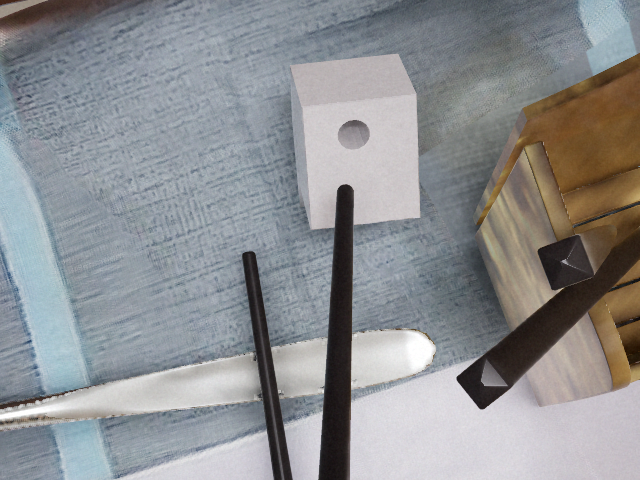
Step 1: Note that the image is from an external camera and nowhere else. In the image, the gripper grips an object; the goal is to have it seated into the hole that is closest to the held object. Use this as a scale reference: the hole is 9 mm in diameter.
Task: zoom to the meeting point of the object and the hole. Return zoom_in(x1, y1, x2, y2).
zoom_in(240, 100, 410, 270)
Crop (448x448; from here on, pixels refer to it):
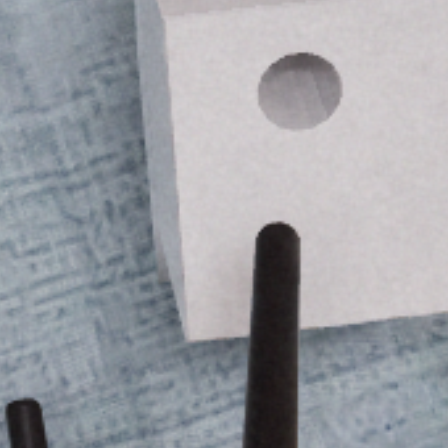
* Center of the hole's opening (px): [299, 91]
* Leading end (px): [278, 236]
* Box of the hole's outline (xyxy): [257, 52, 341, 130]
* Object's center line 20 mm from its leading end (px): [273, 359]
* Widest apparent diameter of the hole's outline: 87 px
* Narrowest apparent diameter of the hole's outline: 76 px
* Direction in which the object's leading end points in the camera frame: [0.04, -0.62, 0.79]
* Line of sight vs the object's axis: 36°
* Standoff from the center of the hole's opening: 28 mm
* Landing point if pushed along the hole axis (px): [241, 116]
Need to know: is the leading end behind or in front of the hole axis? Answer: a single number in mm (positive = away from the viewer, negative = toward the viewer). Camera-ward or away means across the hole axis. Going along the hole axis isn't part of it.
+1
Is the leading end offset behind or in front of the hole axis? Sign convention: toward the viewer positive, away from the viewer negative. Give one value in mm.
-1
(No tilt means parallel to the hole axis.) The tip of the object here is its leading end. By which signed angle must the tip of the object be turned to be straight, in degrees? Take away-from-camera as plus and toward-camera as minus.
+6°
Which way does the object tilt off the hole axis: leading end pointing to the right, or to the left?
Right
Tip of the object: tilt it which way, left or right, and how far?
11° to the left
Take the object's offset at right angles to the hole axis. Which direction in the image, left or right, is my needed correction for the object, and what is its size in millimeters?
Right, 7 mm
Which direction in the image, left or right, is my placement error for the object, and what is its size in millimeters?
Left, 7 mm
